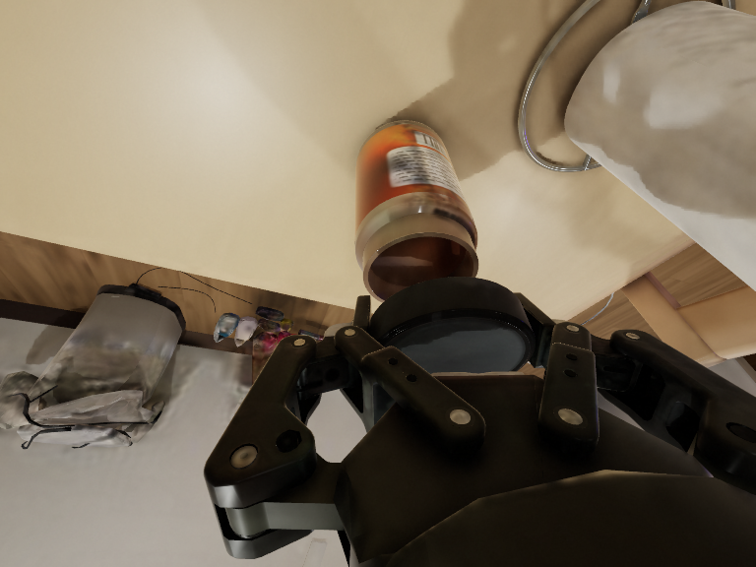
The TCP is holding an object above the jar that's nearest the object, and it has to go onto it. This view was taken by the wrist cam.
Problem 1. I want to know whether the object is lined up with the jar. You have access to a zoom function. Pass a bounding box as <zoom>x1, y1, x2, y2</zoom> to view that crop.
<zoom>310, 90, 600, 380</zoom>
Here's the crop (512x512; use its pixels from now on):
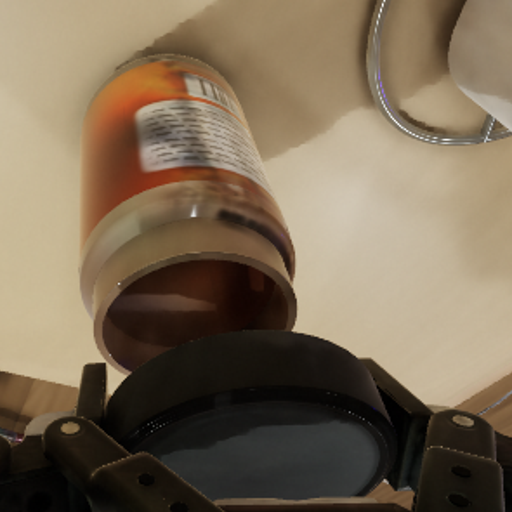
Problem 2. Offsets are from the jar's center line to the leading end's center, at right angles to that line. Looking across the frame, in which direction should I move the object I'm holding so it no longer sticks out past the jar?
To the left.
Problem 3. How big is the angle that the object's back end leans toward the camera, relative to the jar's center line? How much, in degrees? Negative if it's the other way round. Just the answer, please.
+4
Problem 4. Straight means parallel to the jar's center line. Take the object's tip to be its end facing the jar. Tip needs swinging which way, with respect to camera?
Toward the camera.
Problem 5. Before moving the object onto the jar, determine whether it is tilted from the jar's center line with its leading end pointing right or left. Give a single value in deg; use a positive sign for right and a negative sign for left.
0
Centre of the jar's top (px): (194, 329)
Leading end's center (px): (235, 422)
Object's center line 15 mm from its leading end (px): (245, 470)
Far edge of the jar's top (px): (206, 386)
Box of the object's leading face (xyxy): [102, 328, 374, 488]
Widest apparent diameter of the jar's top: 207 px
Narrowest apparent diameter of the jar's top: 133 px
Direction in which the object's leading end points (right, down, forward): [-0.02, -0.72, 0.69]
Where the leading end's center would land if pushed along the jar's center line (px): (214, 323)
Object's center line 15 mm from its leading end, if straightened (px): (246, 472)
